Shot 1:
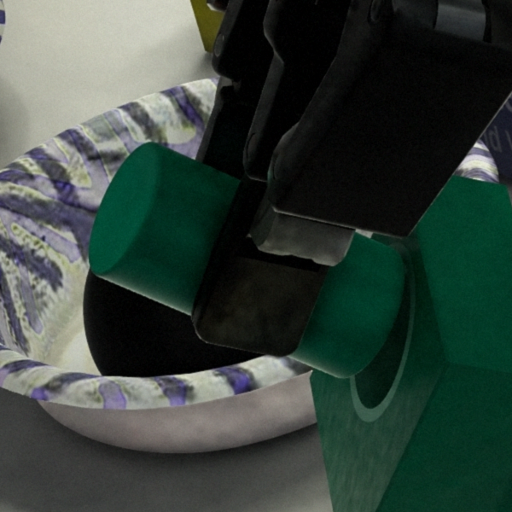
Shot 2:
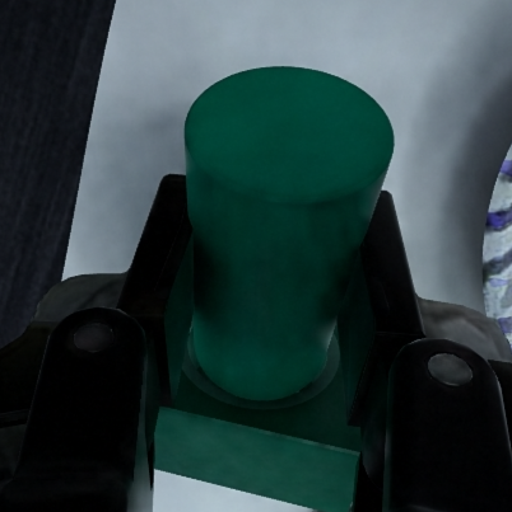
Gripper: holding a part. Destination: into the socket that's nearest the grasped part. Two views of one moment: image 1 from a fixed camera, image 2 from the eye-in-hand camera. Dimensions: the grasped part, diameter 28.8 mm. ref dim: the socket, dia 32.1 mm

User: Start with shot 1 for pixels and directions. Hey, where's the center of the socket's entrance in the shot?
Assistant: (381, 332)
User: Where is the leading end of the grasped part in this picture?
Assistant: (367, 313)
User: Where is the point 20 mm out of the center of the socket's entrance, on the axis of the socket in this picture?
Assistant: (290, 315)
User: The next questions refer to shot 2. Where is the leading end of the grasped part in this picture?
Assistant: (259, 342)
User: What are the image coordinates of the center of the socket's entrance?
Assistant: (257, 344)
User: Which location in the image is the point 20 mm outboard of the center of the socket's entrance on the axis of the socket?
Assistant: (265, 276)
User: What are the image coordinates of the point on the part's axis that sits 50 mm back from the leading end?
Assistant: (283, 168)
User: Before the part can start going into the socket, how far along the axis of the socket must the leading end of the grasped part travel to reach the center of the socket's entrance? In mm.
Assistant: 4 mm
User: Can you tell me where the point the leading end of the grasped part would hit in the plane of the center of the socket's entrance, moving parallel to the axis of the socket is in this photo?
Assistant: (257, 355)
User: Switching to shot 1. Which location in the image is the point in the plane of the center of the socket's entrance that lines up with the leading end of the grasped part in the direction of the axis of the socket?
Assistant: (386, 317)
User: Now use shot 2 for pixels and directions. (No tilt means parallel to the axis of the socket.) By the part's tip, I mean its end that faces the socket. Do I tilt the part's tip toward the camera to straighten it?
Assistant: Yes.
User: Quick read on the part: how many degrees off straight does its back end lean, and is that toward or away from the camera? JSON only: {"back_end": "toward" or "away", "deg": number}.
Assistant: {"back_end": "toward", "deg": 14}
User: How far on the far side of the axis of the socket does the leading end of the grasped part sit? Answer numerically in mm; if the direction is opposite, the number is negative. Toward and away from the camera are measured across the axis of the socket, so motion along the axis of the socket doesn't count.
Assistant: -3
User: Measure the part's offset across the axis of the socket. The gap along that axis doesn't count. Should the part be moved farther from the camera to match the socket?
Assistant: Yes
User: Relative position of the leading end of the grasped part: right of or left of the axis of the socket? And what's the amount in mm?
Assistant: 0 mm
